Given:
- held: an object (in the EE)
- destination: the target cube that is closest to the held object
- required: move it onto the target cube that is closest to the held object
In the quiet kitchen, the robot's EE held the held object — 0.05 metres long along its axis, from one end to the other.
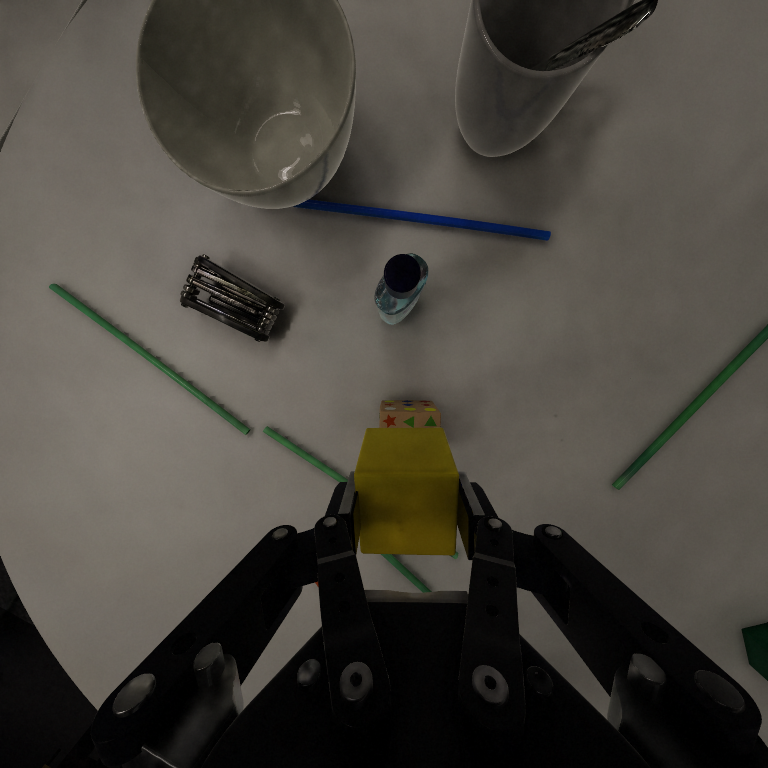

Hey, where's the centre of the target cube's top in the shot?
(409, 441)
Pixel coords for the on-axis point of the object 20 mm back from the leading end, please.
(405, 479)
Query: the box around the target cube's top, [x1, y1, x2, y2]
[378, 410, 441, 471]
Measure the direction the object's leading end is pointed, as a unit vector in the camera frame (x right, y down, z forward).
[0.05, -0.30, 0.95]
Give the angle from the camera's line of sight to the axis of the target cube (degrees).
19.2
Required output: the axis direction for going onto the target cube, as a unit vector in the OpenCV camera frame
[0.04, -0.13, 0.99]
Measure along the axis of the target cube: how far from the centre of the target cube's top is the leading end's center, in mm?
Unclear from this far: roughly 58 to 84 mm. A closer look would settle it.
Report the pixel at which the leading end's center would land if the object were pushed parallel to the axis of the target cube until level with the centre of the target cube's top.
(402, 432)
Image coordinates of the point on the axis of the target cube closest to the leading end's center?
(414, 472)
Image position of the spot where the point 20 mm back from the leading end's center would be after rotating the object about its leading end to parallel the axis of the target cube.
(406, 474)
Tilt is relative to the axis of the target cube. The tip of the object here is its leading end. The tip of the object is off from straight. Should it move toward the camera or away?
away
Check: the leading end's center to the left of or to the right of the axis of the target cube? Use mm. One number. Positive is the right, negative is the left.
-5.0
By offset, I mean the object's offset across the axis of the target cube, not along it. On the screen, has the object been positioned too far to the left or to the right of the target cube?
It has been positioned too far to the left.
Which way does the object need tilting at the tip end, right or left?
Left
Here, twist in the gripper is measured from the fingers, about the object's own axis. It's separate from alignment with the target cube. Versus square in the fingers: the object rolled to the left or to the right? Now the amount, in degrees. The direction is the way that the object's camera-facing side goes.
0.1 degrees right
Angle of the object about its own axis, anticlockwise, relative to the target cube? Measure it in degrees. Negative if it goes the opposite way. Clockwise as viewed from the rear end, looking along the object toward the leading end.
+3.0
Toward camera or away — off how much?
9.1 mm toward the camera.
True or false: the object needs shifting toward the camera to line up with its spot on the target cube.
False
